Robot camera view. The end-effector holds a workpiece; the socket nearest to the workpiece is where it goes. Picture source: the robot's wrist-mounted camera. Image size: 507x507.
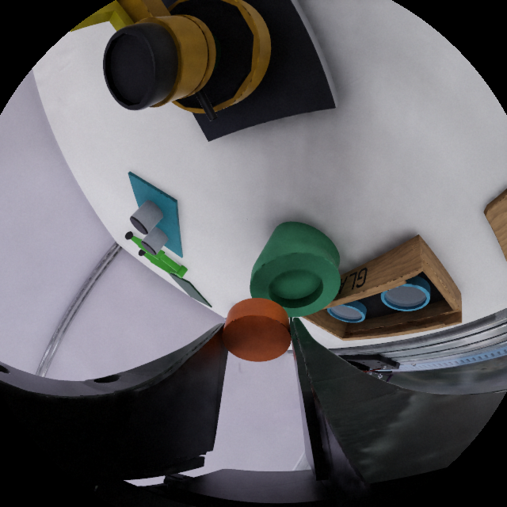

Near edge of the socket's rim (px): (297, 269)
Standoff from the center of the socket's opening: 27.3 mm
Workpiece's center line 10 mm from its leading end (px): (256, 335)
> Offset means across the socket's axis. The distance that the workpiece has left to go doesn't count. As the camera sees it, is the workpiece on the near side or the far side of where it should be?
the near side
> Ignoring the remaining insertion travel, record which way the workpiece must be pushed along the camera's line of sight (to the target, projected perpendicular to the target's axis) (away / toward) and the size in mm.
Away, 2.7 mm
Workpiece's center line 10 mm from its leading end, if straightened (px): (256, 337)
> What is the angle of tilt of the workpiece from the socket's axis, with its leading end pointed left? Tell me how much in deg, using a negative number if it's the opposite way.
1
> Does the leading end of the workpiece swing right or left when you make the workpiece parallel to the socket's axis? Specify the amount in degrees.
1 deg right
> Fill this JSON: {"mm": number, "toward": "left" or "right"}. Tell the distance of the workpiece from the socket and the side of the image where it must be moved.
{"mm": 24.2, "toward": "right"}
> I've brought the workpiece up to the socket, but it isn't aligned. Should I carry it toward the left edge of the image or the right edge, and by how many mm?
The right edge, 24.2 mm
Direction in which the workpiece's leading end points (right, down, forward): [0.07, -0.37, 0.93]
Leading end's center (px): (257, 322)
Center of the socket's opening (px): (295, 290)
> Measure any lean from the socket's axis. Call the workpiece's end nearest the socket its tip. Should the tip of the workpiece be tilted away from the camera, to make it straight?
No
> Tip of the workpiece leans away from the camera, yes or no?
Yes
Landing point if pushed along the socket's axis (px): (259, 289)
